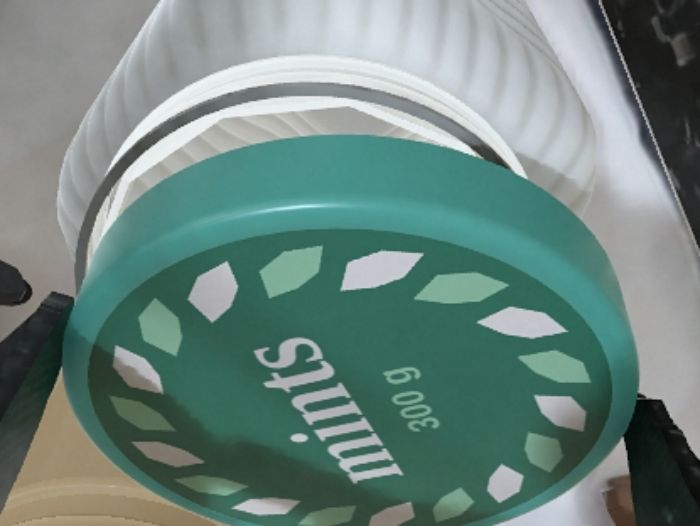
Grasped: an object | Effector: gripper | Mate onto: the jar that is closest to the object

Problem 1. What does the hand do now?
Swing the object's rear end 10° towards the camera, pivoting on its leading end. Move the object 0.67 cm left and 0.08 cm away from the camera. Then guide it straight on.

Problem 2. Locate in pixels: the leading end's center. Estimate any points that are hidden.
(352, 344)

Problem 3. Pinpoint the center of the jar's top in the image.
(315, 302)

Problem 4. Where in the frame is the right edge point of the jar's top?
(553, 312)

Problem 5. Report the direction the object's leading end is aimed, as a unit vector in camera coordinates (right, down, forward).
[0.02, -0.59, 0.80]

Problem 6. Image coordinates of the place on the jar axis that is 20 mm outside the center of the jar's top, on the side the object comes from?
(308, 386)

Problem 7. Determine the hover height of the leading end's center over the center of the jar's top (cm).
1.11 cm

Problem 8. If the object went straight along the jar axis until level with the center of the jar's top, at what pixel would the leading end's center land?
(353, 300)
